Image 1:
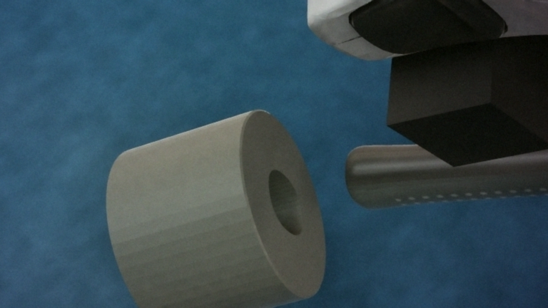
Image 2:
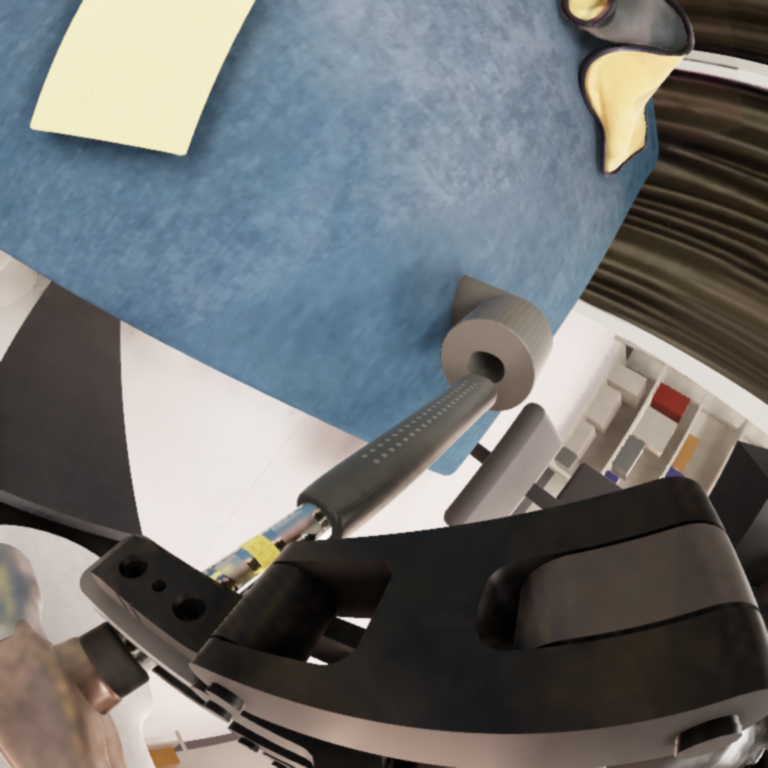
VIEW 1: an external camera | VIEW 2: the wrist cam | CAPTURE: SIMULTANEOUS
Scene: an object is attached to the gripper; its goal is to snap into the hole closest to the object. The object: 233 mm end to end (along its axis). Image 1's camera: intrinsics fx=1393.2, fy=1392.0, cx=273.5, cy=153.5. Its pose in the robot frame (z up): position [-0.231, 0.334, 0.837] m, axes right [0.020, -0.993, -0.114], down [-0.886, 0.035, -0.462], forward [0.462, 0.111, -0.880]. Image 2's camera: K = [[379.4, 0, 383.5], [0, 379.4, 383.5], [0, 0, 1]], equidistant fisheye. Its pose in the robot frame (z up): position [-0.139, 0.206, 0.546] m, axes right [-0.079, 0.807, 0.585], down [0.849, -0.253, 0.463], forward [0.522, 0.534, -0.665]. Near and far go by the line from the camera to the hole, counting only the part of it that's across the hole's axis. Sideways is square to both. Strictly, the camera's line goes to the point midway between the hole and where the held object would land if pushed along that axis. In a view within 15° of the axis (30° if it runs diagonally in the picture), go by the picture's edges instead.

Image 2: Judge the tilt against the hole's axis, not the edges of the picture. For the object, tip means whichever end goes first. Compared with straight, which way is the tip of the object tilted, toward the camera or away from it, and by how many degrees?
Away from the camera, 11.7°

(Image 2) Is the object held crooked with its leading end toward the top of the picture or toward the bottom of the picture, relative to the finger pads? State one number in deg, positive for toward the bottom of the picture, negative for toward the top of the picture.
0.1

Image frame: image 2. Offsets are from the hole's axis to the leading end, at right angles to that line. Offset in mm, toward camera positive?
5 mm

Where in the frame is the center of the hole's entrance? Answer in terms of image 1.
(285, 202)

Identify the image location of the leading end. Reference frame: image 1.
(357, 178)

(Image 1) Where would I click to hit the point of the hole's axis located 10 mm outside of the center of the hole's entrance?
(313, 194)

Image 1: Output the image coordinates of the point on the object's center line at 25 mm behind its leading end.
(431, 173)

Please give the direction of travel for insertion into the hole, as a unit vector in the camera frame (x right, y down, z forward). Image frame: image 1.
[-0.90, 0.27, 0.35]

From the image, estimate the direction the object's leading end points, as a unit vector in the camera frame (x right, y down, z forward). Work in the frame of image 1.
[-0.89, 0.07, 0.45]

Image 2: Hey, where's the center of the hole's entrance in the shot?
(485, 367)

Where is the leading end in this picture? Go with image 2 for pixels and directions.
(478, 390)

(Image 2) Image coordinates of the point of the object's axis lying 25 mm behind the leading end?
(461, 404)

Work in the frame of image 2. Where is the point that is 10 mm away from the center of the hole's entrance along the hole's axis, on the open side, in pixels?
(479, 374)

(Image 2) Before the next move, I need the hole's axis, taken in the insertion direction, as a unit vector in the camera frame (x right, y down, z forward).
[0.57, -0.47, 0.67]

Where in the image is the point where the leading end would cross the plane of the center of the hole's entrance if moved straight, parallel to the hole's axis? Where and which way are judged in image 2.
(496, 367)

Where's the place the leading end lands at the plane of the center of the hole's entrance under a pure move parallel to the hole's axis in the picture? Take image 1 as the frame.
(277, 201)
